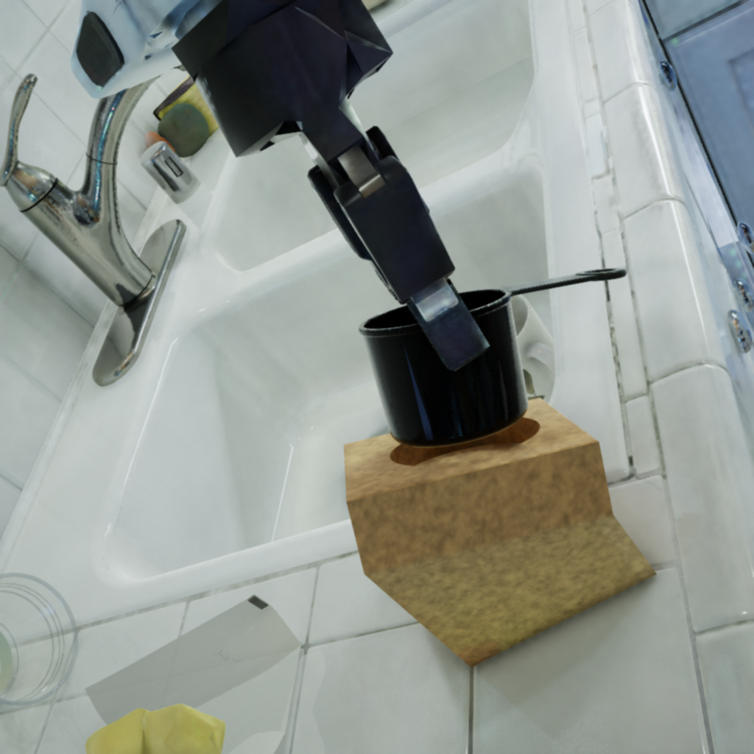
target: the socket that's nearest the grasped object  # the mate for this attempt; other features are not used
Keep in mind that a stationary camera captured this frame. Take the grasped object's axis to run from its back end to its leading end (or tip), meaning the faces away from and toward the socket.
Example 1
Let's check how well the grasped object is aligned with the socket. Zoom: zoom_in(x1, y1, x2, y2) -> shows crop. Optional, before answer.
zoom_in(290, 310, 570, 590)
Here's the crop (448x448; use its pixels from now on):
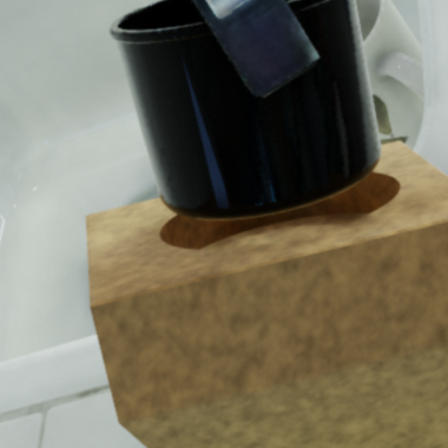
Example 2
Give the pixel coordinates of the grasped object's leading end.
(272, 184)
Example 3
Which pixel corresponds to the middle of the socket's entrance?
(278, 208)
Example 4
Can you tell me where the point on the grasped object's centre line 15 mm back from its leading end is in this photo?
(262, 139)
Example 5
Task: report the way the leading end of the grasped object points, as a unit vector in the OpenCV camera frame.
[0.23, 0.95, 0.21]
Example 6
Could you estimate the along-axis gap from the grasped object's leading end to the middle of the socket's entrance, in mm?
8.0
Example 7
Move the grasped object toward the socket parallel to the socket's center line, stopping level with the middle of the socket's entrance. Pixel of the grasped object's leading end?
(278, 208)
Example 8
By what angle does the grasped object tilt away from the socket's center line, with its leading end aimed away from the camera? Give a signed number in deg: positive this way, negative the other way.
2.9
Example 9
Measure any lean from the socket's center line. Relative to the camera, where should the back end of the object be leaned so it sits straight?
Away from the camera
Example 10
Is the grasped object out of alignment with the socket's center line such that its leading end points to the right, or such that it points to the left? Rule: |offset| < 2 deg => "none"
none
